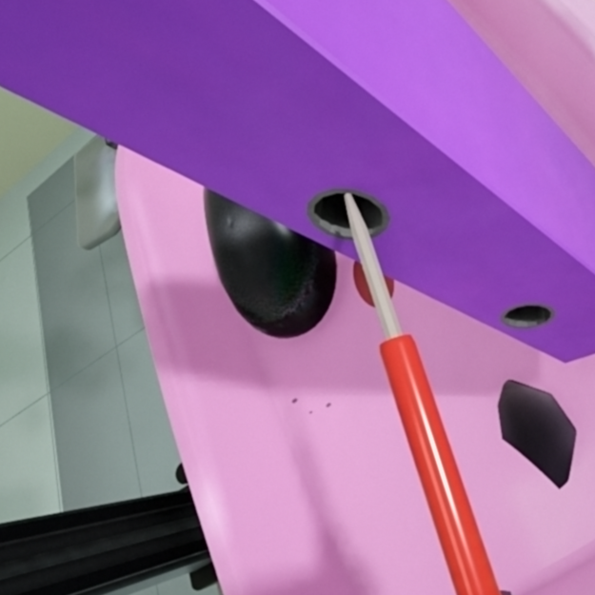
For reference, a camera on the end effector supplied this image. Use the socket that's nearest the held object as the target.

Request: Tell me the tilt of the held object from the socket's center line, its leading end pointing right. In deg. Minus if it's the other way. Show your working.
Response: Leading end at (347, 195)
30 mm back along its center line: (415, 400)
If it were straight, that would be at (324, 405)
The difference has a component of 92.5 px right
At about 8.69 px/mm, that's 92.5 / 8.69 = 10.6 mm
Its tail end leans asin(10.6 / 30) = 21° that way, so its leading end points left
Final answer: -21
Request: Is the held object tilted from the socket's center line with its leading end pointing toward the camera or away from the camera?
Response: toward
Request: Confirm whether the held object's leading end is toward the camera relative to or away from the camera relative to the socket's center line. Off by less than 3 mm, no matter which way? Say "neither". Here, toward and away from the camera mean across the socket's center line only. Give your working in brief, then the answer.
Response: Leading end at (347, 195), socket at (349, 216)
Gap along the axis ≈ 1.1 mm
Pushed straight in, it lands at (348, 189)
Its miss has a component of 26.7 px toward the camera
Scale that way ≈ 4.45 px/mm
Offset = 26.7 / 4.45 = 6.0 mm
Final answer: toward
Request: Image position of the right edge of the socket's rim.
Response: (383, 221)
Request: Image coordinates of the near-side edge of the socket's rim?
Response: (351, 193)
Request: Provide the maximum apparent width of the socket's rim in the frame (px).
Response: 70
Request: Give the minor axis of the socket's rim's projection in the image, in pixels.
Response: 42
